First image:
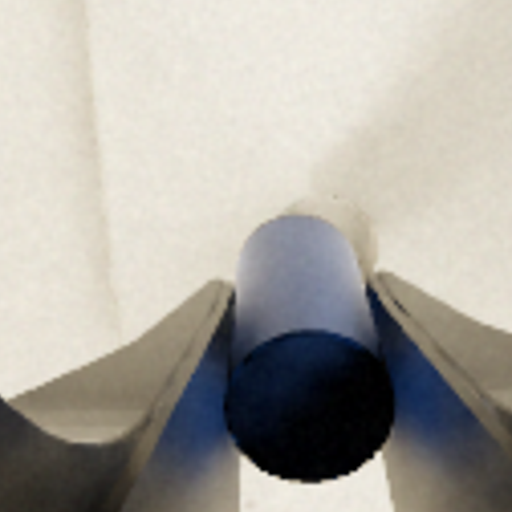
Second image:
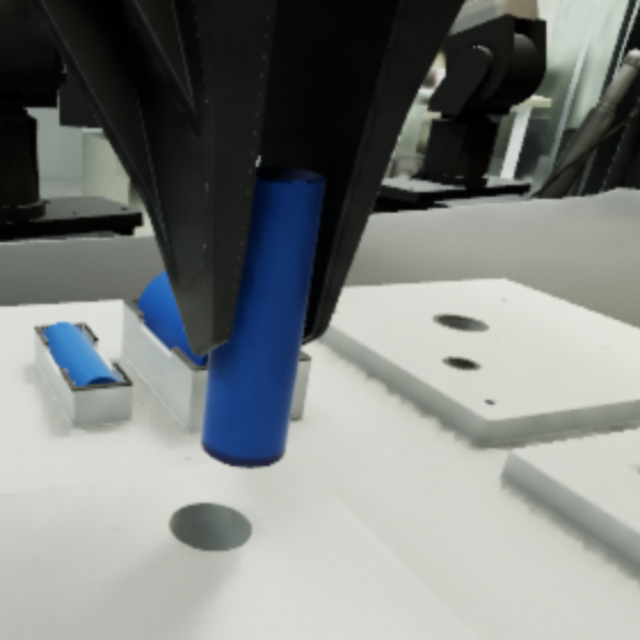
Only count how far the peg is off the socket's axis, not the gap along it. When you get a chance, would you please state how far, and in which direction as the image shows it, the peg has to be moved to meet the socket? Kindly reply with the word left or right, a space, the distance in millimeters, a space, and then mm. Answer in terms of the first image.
right 4.1 mm
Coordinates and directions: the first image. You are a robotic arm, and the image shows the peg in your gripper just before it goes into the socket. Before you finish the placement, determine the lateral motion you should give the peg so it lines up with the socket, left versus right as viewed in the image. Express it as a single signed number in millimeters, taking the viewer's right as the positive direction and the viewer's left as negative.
+4.1 mm
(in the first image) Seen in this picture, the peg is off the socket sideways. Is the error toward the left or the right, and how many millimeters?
Toward the left, 4.1 mm
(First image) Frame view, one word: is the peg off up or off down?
up
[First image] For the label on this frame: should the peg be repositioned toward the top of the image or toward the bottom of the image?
Bottom
